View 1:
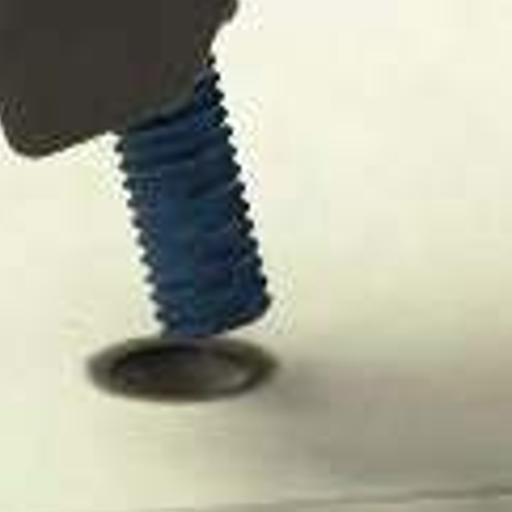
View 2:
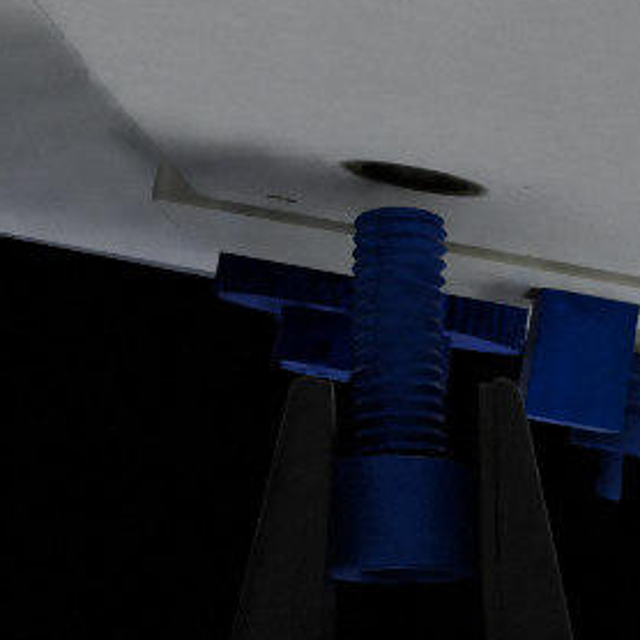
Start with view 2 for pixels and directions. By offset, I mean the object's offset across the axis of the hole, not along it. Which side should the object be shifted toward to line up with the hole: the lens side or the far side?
the lens side
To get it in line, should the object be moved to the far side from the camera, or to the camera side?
To the camera side, 2.4 mm.
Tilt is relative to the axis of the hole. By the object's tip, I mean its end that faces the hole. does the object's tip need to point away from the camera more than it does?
no
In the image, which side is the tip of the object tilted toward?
Left
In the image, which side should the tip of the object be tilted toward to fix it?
Right
